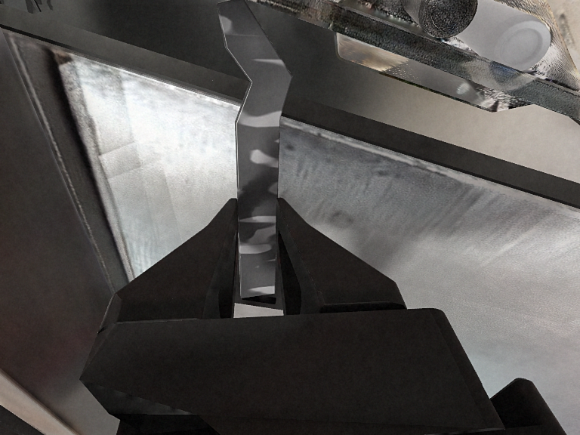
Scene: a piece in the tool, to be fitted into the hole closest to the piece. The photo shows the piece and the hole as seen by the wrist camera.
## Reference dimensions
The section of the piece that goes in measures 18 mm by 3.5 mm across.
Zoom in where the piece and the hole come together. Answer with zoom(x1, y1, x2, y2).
zoom(160, 160, 330, 330)
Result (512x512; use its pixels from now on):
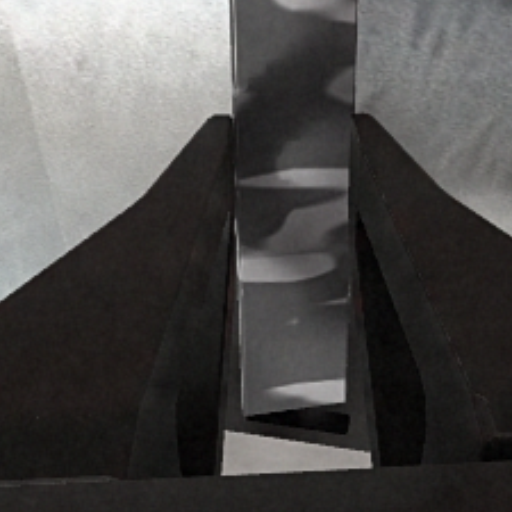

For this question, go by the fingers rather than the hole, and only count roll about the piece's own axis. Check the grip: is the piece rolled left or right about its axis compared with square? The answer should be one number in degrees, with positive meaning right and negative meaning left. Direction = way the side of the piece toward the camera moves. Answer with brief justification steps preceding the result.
Across its leading end, its midline runs from (242, 410) to (344, 397)
Square in the fingers, that would run from (242, 405) to (345, 401)
So it's rolled about 7° right
Answer: 7

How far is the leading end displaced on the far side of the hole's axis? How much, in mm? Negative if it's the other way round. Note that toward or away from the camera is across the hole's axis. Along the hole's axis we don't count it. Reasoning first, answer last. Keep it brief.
Leading end at (294, 403), hole at (296, 416)
Gap along the axis ≈ 1.5 mm
Pushed straight in, it lands at (294, 408)
Its miss has a component of 8.2 px to the far side
Scale that way ≈ 4.91 px/mm
Offset = 8.2 / 4.91 = 1.7 mm
Answer: 1.7

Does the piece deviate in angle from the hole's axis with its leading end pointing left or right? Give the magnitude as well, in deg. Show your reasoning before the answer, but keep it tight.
Leading end at (294, 403)
50 mm back along its center line: (294, 159)
If it were straight, that would be at (299, 198)
The difference has a component of 6.9 px left
At about 7.01 px/mm, that's 6.9 / 7.01 = 1.0 mm
Its back end leans asin(1.0 / 50) = 1° that way, so its leading end points right
Answer: 1 deg right

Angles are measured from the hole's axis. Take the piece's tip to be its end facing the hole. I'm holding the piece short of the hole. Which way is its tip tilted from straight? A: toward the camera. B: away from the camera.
A

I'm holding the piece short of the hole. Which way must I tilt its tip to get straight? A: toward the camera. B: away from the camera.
B

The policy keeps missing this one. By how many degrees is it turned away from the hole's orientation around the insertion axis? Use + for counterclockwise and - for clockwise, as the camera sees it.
19°

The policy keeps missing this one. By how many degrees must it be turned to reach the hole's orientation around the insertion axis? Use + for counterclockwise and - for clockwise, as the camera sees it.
-19°

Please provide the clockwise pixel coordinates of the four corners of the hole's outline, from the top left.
(246, 398), (351, 414), (347, 435), (240, 419)

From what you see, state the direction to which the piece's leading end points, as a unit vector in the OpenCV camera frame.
[-0.05, 0.85, 0.53]

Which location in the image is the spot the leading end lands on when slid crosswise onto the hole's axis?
(296, 412)

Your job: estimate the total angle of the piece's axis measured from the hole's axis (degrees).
11
